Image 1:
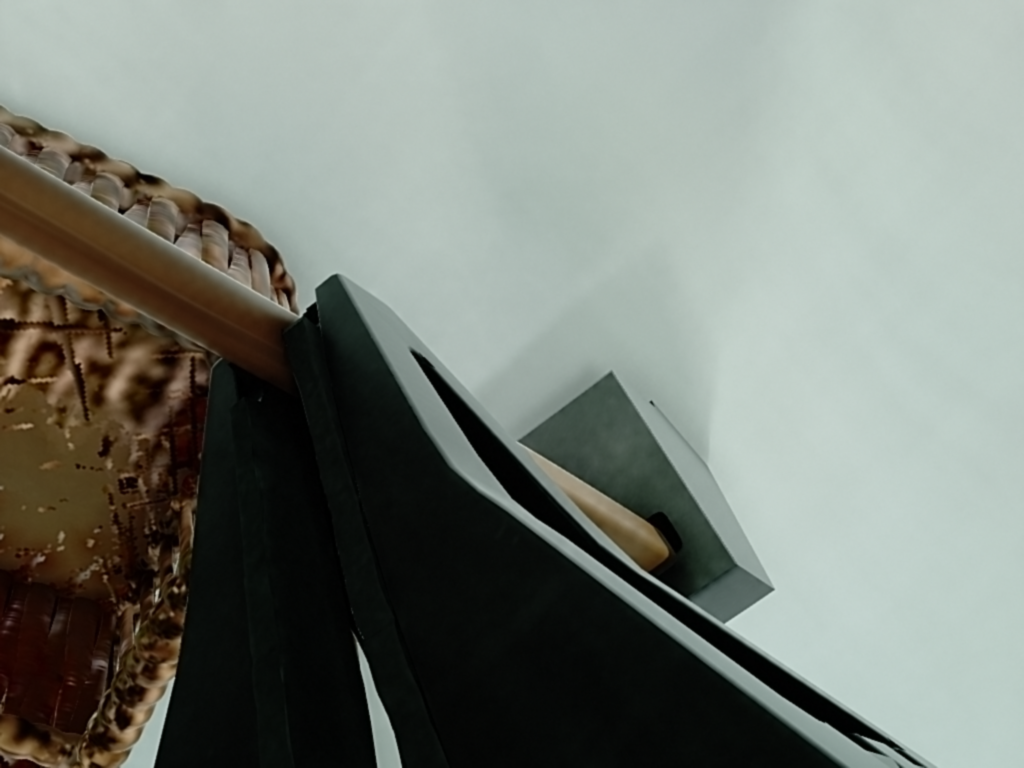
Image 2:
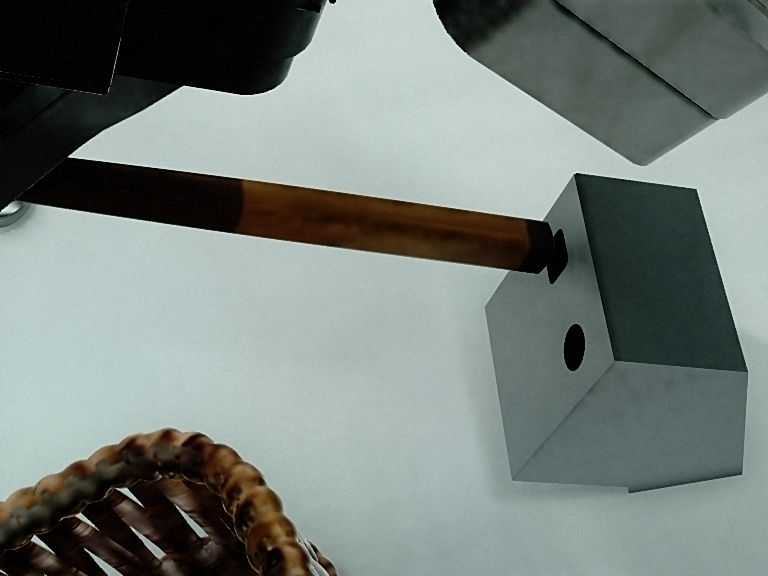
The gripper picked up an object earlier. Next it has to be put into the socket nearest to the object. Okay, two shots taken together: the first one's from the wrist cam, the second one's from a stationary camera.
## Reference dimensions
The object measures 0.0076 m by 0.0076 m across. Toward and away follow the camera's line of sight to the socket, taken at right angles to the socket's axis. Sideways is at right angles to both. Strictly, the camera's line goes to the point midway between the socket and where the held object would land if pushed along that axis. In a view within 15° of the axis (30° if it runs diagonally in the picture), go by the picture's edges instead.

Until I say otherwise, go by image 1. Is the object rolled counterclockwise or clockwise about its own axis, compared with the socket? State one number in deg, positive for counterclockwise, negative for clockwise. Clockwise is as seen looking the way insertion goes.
2
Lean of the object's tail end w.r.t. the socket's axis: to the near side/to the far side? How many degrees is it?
1° to the near side
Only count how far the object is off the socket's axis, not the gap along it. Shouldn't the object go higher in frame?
Yes
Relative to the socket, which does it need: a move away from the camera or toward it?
away
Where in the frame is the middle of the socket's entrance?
(654, 540)
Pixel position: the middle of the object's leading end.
(652, 556)
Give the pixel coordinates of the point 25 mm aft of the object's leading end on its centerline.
(599, 526)
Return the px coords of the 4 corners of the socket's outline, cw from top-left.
(624, 534), (661, 508), (685, 546), (647, 572)
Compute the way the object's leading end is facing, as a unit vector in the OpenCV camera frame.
[0.43, 0.31, 0.85]
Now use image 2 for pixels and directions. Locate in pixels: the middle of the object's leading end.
(547, 248)
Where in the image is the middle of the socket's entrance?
(556, 256)
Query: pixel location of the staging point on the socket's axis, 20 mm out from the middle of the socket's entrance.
(452, 244)
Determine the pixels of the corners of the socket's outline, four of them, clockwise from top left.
(561, 224), (569, 262), (550, 287), (543, 250)
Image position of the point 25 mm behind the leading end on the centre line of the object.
(415, 230)
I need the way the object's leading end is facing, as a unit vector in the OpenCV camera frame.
[0.94, 0.11, 0.31]
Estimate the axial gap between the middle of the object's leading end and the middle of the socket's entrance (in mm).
3.5
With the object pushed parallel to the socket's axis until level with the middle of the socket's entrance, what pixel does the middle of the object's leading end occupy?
(564, 250)
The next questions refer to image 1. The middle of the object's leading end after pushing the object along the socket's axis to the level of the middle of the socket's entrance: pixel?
(659, 559)
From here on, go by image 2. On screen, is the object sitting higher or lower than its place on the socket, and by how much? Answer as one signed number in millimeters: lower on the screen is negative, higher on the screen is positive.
+1.3 mm
